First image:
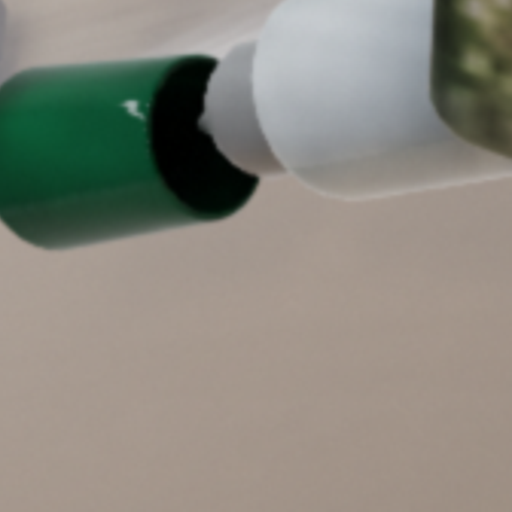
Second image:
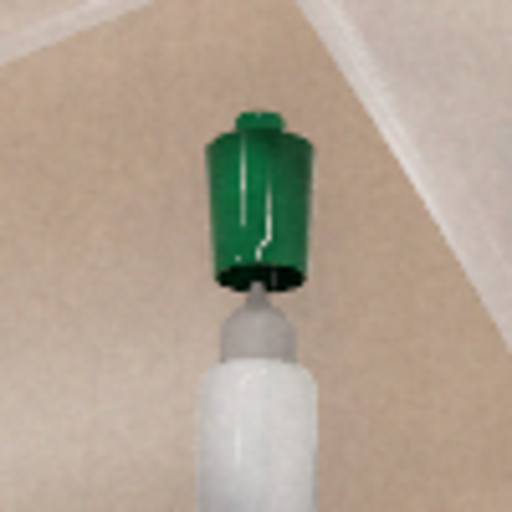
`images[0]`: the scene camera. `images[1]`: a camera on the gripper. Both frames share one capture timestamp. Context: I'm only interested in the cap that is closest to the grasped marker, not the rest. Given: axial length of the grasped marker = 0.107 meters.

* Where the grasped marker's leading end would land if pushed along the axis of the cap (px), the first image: [191, 125]
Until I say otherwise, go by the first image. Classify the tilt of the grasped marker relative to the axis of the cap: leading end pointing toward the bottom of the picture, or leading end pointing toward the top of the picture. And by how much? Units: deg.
3° down
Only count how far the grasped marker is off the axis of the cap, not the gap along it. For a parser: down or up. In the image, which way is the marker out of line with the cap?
up
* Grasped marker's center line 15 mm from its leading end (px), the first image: [323, 96]
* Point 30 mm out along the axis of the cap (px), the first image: [483, 100]
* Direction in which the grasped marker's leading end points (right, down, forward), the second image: [0.06, -0.97, 0.25]
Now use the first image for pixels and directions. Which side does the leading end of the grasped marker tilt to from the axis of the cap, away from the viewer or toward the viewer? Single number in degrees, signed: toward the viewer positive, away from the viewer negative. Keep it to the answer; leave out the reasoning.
-3
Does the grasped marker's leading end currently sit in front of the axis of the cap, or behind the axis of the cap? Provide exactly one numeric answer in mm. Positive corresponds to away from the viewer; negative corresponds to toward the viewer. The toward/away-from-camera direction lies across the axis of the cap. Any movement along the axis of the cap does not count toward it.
-1.9
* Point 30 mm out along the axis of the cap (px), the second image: [258, 470]
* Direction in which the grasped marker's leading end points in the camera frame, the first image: [-0.75, 0.10, 0.65]
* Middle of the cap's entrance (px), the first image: [208, 137]
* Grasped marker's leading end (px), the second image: [257, 282]
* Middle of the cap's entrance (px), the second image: [260, 278]
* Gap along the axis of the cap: 1.3 mm
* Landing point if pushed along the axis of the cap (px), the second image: [257, 274]
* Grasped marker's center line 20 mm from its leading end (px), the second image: [257, 407]
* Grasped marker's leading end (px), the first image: [202, 124]
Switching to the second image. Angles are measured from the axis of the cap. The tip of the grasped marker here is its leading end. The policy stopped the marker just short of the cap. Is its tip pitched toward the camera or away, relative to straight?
Its tip is pitched away from the camera.
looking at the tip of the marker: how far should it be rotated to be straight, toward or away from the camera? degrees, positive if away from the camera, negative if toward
-4°
